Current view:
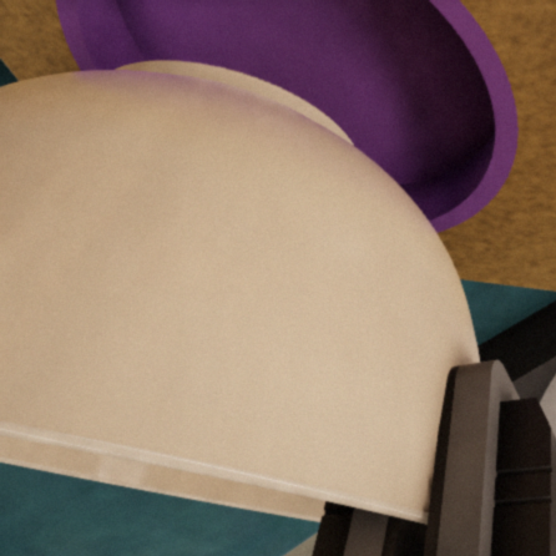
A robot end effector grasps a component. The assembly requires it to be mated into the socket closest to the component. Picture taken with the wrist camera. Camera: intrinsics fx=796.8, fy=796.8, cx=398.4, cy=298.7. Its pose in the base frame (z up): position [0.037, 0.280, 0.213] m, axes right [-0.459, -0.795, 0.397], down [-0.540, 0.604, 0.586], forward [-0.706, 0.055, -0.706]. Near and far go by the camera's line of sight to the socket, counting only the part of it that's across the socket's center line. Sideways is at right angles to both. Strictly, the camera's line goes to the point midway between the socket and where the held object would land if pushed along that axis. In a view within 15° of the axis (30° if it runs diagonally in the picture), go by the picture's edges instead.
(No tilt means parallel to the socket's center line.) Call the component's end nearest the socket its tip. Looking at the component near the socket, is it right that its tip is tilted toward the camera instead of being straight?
Yes
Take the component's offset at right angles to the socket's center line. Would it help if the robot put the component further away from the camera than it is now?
No
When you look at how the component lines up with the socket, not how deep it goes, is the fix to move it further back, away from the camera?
No
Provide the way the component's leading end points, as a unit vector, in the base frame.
[0.21, -0.69, -0.70]
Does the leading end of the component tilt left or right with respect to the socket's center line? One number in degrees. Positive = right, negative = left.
-10
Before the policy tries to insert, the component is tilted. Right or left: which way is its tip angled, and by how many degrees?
Left, 10 degrees
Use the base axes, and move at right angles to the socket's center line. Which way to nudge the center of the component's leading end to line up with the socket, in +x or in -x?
-x
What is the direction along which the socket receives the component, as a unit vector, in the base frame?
[0.00, -0.70, -0.71]
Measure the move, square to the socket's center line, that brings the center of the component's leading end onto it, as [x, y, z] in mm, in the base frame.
[-0.7, -6.5, 6.4]
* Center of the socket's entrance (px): (285, 101)
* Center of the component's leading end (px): (230, 139)
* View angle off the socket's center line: 52 deg
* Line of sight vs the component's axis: 64 deg
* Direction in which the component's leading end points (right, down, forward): [0.17, -0.94, 0.30]
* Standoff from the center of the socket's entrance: 8.6 mm
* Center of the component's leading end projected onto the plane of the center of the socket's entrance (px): (247, 106)
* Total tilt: 12 deg
